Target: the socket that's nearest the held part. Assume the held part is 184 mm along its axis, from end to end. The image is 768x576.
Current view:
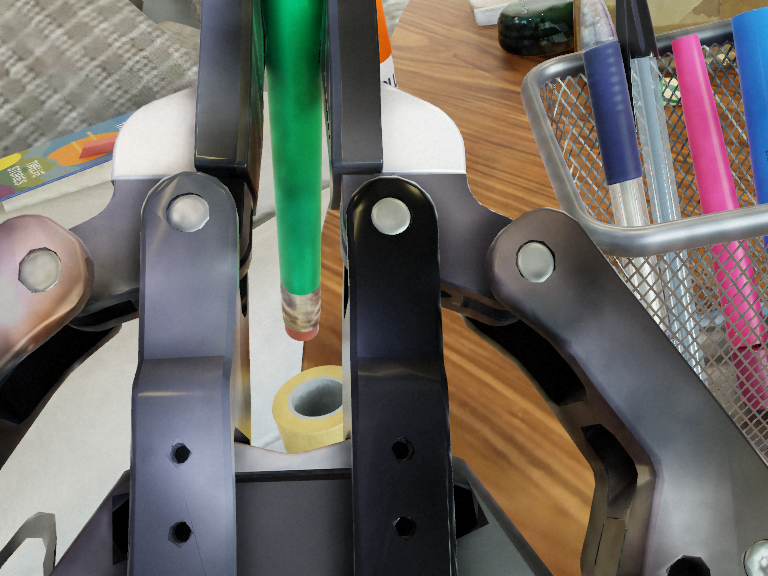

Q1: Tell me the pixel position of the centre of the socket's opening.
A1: (318, 397)

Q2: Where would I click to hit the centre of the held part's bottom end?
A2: (301, 328)

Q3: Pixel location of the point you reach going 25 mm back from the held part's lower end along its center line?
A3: (299, 279)

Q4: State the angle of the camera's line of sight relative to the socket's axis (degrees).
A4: 48.9

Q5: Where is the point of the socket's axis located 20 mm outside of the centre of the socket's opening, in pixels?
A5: (300, 341)

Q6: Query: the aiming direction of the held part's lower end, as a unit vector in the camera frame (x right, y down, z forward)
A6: [-0.06, 0.50, 0.87]

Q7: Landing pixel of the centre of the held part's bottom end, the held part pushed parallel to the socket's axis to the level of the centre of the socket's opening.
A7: (322, 392)

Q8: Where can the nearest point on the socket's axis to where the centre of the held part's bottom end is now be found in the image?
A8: (298, 333)

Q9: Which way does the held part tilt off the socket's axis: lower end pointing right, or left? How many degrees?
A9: 6.3° left

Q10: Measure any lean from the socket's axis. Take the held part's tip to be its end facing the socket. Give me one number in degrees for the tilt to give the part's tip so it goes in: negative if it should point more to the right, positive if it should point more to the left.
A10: -6.3°

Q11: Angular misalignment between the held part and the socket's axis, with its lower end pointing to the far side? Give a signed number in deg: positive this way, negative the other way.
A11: +27.1

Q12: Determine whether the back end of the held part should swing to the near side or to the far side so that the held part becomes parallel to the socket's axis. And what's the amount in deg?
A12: 27.1° to the far side

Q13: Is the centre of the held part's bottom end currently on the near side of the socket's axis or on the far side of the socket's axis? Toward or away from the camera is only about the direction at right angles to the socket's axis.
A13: Far side

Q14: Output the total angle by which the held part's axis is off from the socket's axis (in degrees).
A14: 27.8
